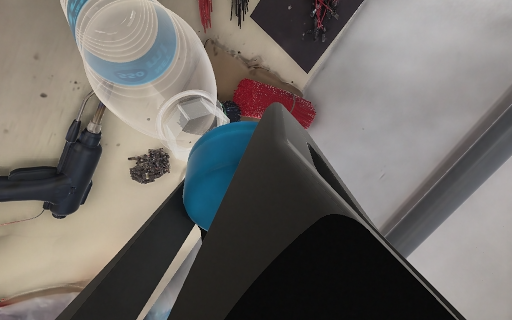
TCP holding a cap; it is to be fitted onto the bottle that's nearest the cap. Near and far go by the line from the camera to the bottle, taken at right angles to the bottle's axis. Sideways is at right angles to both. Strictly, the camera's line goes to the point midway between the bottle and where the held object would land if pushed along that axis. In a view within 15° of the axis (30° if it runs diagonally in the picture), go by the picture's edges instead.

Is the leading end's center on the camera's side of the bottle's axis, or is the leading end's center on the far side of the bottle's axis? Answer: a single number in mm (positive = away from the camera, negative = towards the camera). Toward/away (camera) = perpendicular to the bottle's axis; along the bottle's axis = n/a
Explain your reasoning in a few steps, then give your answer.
Leading end at (245,166), bottle at (203,139)
Gap along the axis ≈ 37.5 mm
Pushed straight on, it lands at (194,104)
Its miss has a component of 33.3 px towards the camera
Scale that way ≈ 2.0 px/mm
Offset = 33.3 / 2.0 = 16.6 mm
So: -16.6
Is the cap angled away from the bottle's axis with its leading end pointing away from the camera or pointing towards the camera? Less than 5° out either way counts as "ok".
away
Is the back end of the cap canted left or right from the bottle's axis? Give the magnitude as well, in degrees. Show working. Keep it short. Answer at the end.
Leading end at (245,166)
10 mm back along its center line: (246,193)
If it were straight, that would be at (264,190)
The difference has a component of 16.1 px left
At about 3.79 px/mm, that's 16.1 / 3.79 = 4.2 mm
Its back end leans asin(4.2 / 10) = 25° that way, so its leading end points right
So: left, 25°
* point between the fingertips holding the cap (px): (243,153)
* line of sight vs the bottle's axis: 43°
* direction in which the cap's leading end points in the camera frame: [-0.06, -0.68, 0.73]
